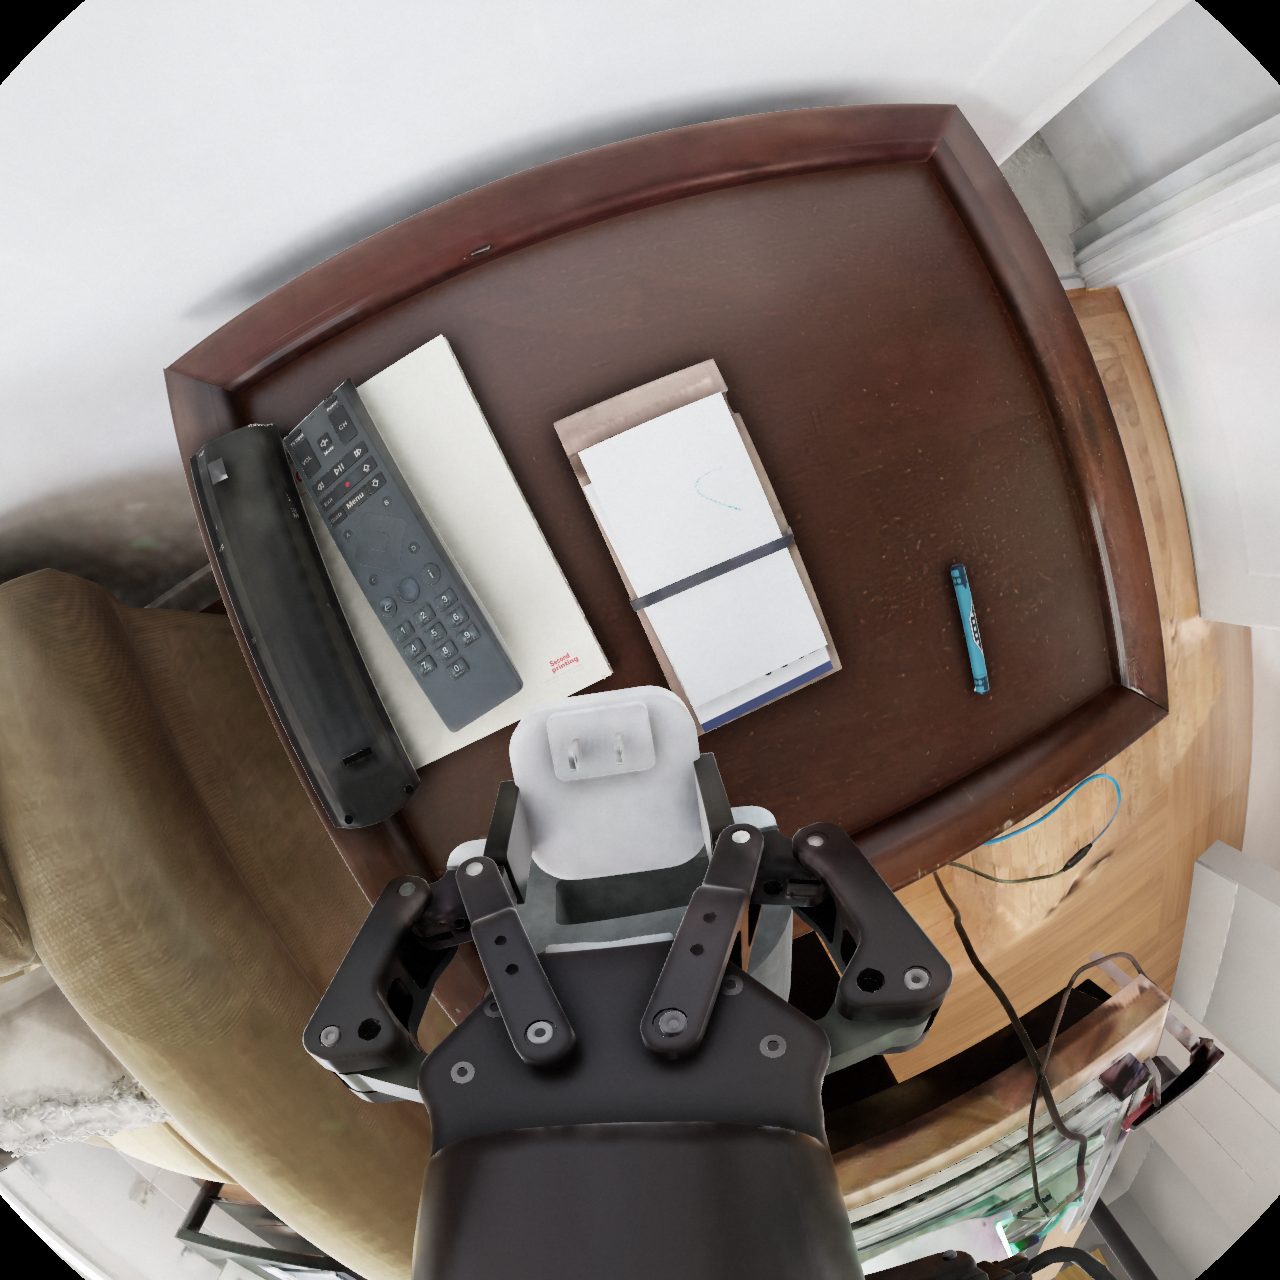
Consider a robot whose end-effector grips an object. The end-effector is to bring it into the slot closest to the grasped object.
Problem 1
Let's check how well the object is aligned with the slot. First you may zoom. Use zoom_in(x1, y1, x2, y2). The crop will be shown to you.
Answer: zoom_in(430, 700, 810, 1080)
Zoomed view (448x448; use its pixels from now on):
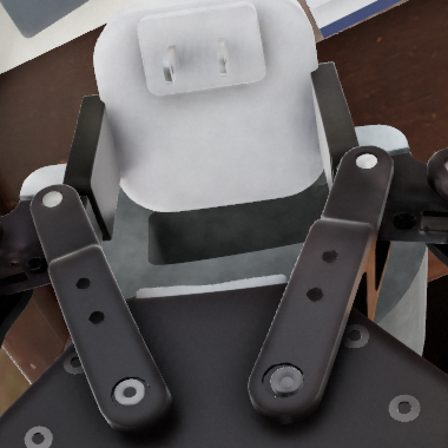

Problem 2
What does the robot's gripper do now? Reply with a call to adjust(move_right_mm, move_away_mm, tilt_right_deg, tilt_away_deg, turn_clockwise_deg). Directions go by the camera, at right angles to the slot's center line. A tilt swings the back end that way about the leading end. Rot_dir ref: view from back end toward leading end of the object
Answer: adjust(3.8, -3.0, -3, -14, -2)

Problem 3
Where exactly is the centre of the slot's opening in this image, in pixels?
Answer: [248, 224]

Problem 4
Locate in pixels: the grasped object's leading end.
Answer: [227, 190]

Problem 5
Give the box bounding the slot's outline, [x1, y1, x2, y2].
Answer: [146, 180, 357, 267]

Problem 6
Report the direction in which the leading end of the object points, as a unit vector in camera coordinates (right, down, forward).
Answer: [0.14, 0.98, 0.13]

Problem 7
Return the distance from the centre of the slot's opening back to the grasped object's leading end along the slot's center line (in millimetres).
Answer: 13.0 mm

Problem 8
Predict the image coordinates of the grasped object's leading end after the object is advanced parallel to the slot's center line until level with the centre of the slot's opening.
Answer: [234, 220]

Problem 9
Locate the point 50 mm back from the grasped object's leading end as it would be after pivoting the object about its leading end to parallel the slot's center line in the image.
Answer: [195, 50]
